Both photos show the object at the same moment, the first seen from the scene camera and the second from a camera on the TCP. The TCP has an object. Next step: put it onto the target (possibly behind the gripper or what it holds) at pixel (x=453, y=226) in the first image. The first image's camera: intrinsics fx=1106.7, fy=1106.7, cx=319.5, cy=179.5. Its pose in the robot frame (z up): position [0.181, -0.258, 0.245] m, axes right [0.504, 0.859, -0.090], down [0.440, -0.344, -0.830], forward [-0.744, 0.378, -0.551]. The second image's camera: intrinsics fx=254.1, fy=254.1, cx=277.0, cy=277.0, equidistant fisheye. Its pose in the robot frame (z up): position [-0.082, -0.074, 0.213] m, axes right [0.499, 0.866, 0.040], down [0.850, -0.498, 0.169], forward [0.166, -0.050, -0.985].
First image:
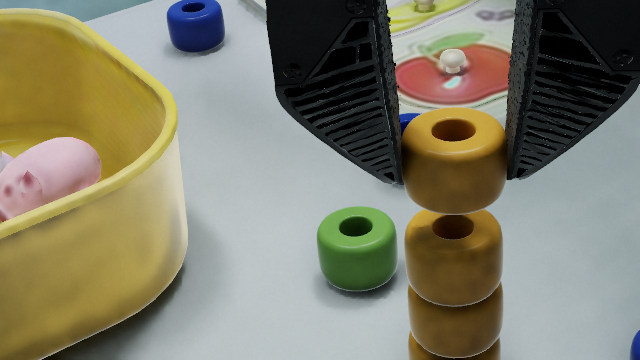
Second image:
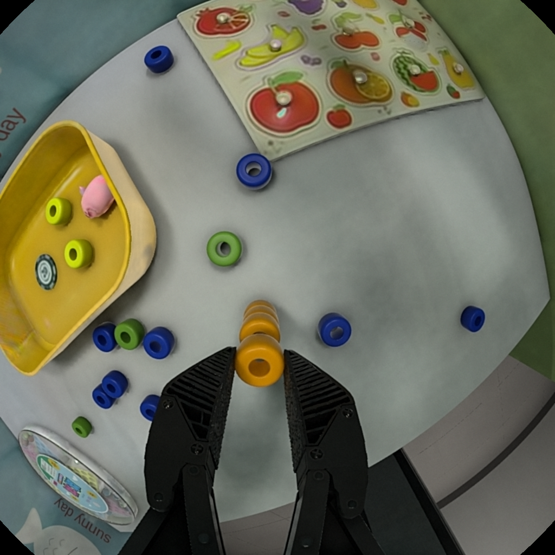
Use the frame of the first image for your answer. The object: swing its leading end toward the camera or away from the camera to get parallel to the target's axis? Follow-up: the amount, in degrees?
away, 0.5 degrees

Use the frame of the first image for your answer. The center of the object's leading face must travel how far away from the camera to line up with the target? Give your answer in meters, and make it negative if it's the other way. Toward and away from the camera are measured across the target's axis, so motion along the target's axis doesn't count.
0.0025
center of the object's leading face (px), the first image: [454, 189]
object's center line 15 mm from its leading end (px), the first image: [453, 142]
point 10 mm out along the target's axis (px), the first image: [452, 197]
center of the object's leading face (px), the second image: [259, 353]
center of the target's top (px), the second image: [259, 340]
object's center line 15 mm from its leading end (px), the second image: [259, 364]
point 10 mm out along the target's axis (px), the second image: [259, 346]
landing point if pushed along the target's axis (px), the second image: [260, 343]
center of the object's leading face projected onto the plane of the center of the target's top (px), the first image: [455, 231]
